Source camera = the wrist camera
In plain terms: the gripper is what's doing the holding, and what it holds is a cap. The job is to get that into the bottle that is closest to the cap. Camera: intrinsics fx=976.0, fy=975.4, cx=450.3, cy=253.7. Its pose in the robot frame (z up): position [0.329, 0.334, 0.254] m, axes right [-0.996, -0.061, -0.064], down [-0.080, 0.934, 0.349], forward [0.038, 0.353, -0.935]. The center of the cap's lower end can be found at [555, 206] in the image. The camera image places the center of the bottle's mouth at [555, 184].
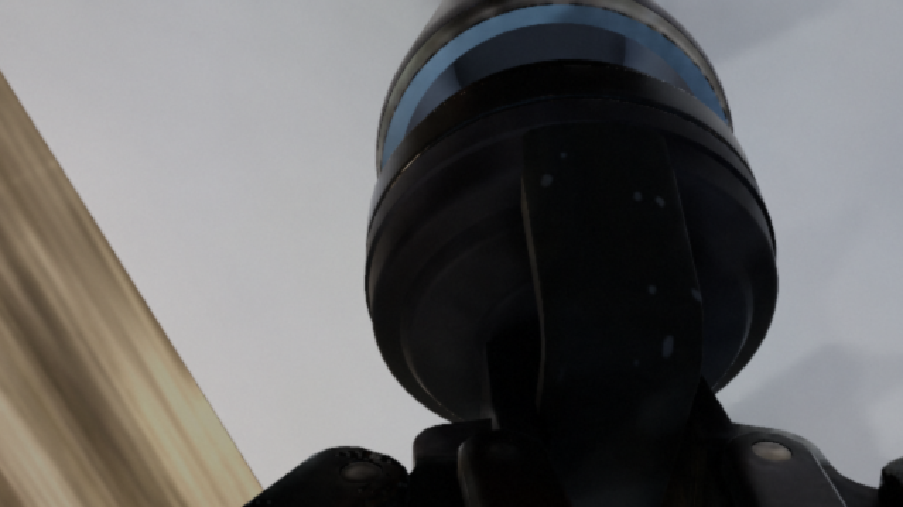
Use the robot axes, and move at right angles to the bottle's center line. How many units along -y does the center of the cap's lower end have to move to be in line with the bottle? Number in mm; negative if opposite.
0.4

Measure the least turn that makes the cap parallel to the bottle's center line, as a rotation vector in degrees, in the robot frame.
[21, 6, 0]

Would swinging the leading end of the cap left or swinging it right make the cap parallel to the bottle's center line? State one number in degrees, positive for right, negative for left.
1.1

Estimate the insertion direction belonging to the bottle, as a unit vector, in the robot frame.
[0.00, 0.00, -1.00]

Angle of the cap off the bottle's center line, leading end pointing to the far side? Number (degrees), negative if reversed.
-21.9

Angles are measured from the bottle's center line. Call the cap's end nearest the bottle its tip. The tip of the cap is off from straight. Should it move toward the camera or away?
away
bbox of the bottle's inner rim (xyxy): [397, 22, 716, 328]
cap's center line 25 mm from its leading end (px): [568, 290]
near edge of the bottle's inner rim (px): [535, 23]
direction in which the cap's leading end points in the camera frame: [-0.02, -0.67, 0.74]
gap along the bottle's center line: 15.0 mm
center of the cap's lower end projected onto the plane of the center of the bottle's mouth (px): [553, 185]
